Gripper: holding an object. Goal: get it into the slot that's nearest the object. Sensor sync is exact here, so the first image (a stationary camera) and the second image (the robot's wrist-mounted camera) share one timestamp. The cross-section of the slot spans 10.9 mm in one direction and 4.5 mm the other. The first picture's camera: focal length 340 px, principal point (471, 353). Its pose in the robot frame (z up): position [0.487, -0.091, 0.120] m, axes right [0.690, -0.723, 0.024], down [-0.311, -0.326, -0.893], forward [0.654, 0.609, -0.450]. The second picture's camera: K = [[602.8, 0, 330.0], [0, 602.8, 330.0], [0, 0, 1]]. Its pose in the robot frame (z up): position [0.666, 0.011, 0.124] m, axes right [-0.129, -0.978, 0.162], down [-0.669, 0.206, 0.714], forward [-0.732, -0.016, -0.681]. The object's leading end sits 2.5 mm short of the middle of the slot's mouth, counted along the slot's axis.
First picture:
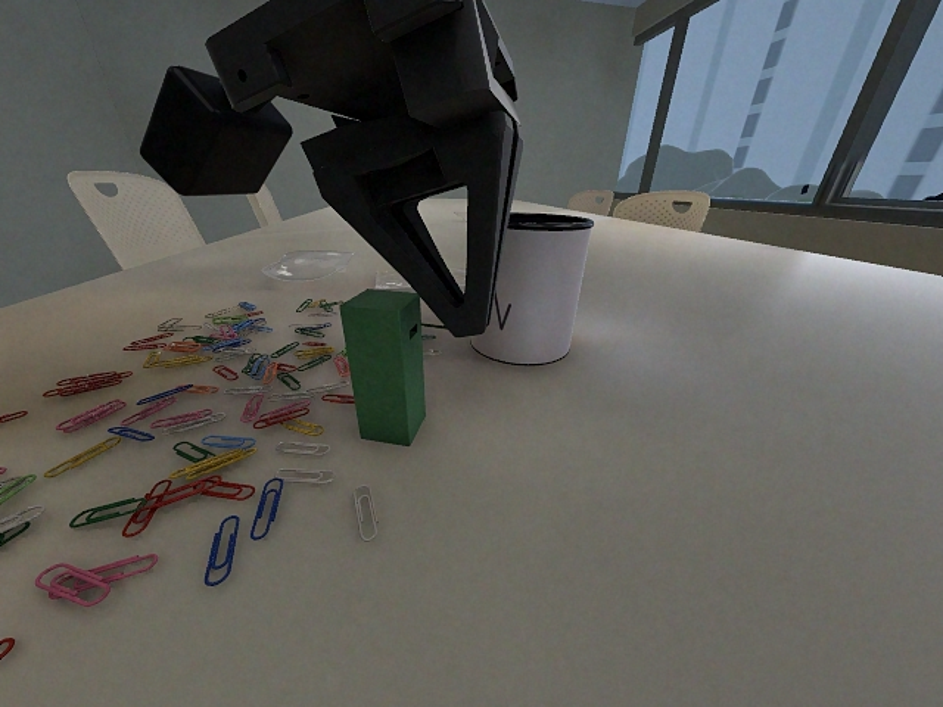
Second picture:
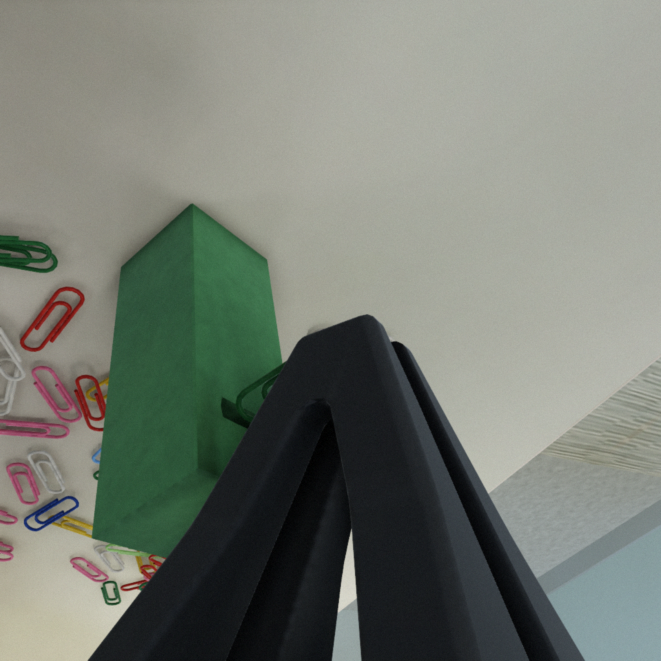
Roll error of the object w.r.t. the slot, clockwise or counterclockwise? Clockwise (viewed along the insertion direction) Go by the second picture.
clockwise

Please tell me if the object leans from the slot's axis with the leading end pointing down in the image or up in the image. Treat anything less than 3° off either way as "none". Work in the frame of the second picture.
none

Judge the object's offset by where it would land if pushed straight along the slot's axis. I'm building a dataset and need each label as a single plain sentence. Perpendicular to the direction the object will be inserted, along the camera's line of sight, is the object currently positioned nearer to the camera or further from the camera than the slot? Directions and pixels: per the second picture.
It is positioned nearer to the camera.

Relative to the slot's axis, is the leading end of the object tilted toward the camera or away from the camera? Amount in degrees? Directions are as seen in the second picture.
toward, 2°

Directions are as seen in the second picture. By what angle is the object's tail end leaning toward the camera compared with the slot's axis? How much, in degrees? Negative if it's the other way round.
-2
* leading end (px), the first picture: (420, 324)
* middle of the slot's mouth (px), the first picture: (413, 331)
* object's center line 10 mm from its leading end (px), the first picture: (440, 327)
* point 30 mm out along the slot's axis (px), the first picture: (476, 338)
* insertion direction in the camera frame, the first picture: [-0.98, -0.11, 0.17]
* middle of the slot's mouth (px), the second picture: (242, 417)
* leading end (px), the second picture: (240, 415)
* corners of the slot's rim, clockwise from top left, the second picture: (220, 396), (262, 417), (264, 437), (221, 416)
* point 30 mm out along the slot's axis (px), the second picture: (370, 330)
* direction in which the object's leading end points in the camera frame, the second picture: [-0.78, 0.52, 0.34]
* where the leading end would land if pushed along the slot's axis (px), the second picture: (231, 422)
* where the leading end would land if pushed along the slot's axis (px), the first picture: (415, 323)
